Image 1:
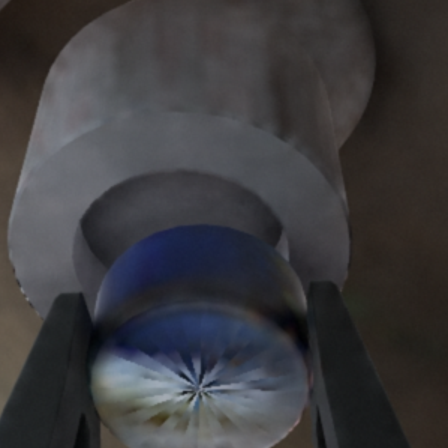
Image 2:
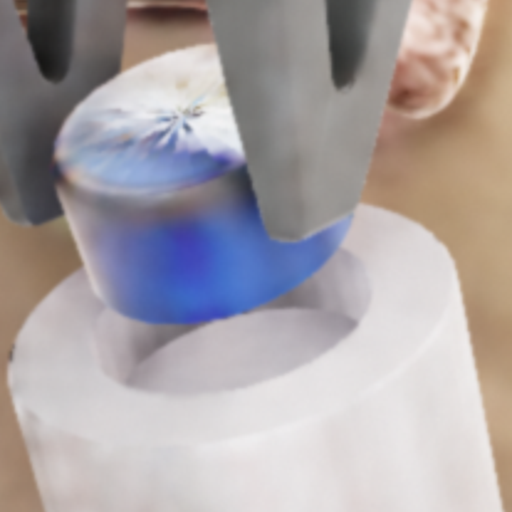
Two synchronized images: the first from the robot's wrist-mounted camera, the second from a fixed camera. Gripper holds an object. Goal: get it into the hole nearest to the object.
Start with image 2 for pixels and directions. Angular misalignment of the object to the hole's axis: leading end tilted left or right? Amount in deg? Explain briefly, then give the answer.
Leading end at [222, 234]
10 mm back along its center line: [196, 161]
If it were straight, that would be at [203, 154]
The difference has a component of 7.8 px left
At about 9.33 px/mm, that's 7.8 / 9.33 = 0.8 mm
Its tail end leans asin(0.8 / 10) = 5° that way, so its leading end points right
So: right, 5°
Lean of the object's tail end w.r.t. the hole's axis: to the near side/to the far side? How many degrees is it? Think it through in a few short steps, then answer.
If it were straight, the object would be seen about 62° from end-on
It's seen about 56° from end-on
Its tail end leans 62 - 56 = 6° to the near side, so its leading end points to the far side
So: near side, 6°
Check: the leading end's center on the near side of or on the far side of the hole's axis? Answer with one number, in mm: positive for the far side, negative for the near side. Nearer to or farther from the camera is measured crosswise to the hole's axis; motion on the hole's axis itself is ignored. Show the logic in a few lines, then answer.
Image 2: leading end at [222, 234], hole at [232, 311]
Image 1: leading end at [201, 316], hole at [180, 259]
Let g be the gap along the axis, d the offset away from image 2's camera, and s the offset to the right in image 2
s ≈ 0.9 mm
In image 2 it looks 8.5 mm out along the axis: 0.87 g + 0.5 d = 8.5
In image 1 it looks 3.3 mm across the axis (right is positive): 0.66 d - 0.75 s = 3.3
Solving: g = 6.3 mm, d = 6.0 mm
So: 6.0
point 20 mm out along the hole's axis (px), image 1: [176, 359]
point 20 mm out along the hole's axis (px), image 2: [193, 150]
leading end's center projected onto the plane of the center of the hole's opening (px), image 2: [233, 283]
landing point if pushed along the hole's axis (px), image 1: [201, 286]
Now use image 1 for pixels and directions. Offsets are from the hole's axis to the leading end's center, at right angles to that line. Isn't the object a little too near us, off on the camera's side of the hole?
No
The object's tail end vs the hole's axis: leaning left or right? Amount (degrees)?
0°
